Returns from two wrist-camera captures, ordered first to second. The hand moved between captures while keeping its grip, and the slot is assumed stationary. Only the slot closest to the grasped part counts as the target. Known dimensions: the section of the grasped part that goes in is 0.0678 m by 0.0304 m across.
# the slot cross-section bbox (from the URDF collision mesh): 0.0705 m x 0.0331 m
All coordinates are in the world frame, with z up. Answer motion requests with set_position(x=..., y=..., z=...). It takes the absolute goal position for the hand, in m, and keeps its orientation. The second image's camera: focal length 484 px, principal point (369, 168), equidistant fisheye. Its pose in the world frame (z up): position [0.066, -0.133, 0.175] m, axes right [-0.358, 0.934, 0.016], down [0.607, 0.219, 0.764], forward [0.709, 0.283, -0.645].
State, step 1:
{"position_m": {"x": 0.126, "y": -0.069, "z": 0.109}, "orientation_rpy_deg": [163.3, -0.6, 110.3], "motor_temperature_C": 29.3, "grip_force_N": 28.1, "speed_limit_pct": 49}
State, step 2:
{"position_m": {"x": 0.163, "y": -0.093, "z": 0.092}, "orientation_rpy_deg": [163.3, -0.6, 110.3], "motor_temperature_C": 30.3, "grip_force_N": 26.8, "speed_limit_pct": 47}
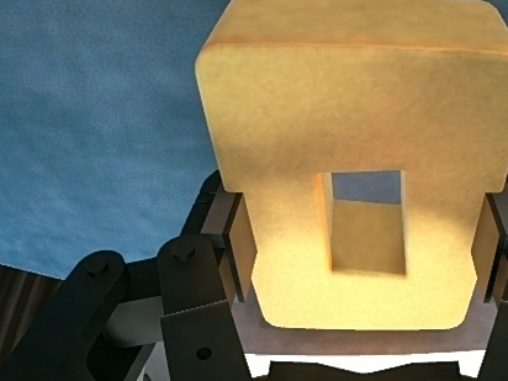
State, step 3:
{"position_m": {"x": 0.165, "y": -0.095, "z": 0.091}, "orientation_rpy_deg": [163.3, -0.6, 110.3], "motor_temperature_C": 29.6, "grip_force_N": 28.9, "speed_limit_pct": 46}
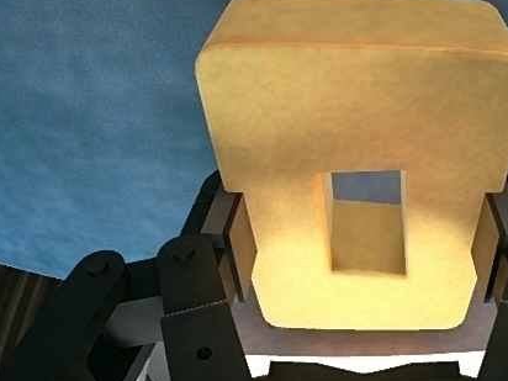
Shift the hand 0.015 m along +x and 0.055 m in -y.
set_position(x=0.180, y=-0.150, z=0.091)
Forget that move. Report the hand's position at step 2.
{"x": 0.163, "y": -0.093, "z": 0.092}
